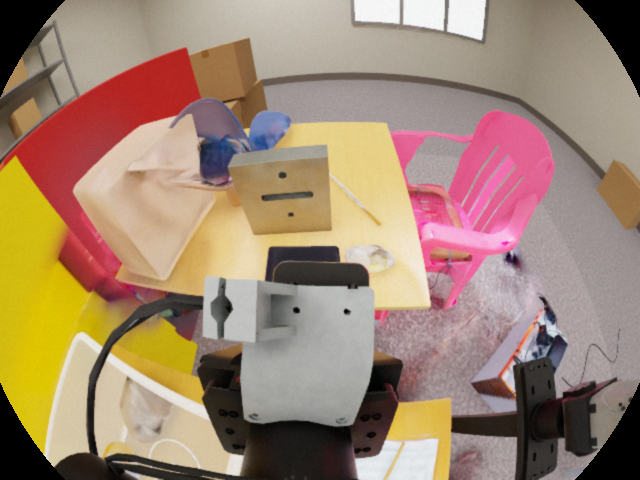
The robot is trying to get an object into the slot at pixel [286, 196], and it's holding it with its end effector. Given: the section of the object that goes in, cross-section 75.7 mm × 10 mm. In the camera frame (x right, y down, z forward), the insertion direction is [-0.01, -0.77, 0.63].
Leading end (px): (303, 247)
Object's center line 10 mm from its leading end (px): (303, 255)
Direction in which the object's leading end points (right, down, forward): [-0.03, -0.77, 0.63]
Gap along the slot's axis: 116 mm
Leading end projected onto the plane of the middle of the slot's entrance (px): (306, 181)
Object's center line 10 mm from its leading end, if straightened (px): (303, 255)

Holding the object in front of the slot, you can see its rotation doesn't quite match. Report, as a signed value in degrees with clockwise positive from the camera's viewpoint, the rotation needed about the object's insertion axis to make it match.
-5 degrees

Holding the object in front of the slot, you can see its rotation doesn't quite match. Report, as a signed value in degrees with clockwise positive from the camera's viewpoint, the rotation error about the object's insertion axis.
+5 degrees

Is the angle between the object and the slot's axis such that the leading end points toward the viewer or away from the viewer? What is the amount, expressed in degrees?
0°

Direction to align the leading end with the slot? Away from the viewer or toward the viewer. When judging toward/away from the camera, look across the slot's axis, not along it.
Away

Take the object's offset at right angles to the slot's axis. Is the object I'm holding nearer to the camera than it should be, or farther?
It's nearer than it should be.

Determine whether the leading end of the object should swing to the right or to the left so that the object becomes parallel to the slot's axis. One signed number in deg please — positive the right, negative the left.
1

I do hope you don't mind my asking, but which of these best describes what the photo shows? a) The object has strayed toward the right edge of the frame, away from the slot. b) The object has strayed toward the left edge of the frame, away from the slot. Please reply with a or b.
a

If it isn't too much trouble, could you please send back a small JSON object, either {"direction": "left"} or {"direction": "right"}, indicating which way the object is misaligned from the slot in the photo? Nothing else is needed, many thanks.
{"direction": "right"}
